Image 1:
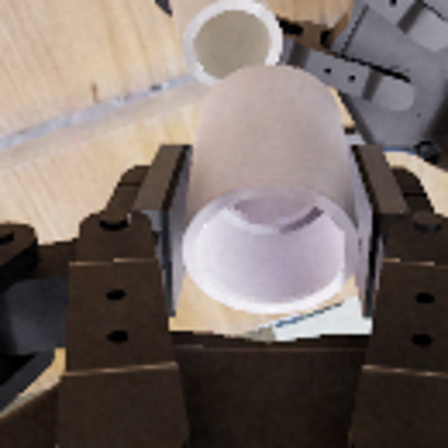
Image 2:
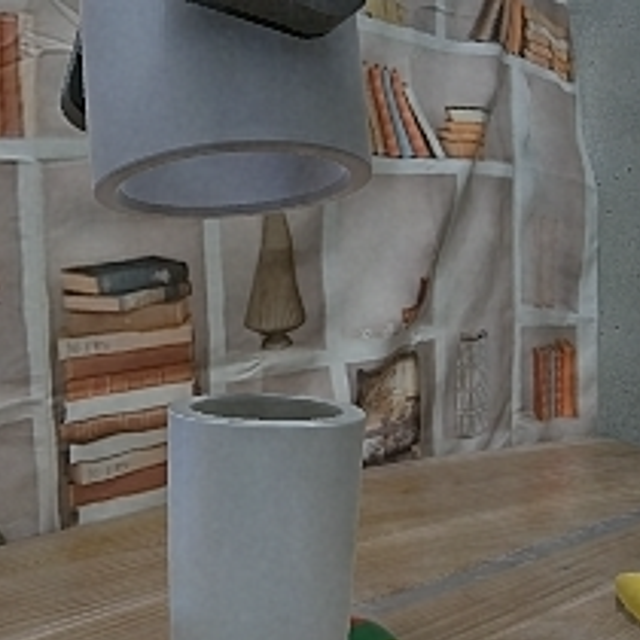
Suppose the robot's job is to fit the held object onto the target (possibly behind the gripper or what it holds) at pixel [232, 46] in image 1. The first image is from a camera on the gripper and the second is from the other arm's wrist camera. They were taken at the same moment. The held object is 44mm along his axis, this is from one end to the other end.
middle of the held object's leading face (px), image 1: [269, 125]
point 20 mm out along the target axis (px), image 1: [246, 82]
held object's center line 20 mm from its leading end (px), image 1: [270, 177]
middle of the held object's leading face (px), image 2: [233, 187]
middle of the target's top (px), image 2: [266, 406]
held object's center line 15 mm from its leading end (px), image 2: [223, 81]
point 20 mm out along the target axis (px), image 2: [269, 260]
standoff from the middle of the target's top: 29 mm
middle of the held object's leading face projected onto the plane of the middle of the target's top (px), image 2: [230, 413]
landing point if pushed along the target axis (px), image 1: [247, 68]

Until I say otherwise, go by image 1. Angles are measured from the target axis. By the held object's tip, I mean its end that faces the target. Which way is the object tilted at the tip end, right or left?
Right

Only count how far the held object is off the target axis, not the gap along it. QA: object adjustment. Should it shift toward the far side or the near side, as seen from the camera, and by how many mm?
Near side, 8 mm

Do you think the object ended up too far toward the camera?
No

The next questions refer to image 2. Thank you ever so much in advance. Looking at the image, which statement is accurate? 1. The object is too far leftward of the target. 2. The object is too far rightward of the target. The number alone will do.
1

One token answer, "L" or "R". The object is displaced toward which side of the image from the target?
L
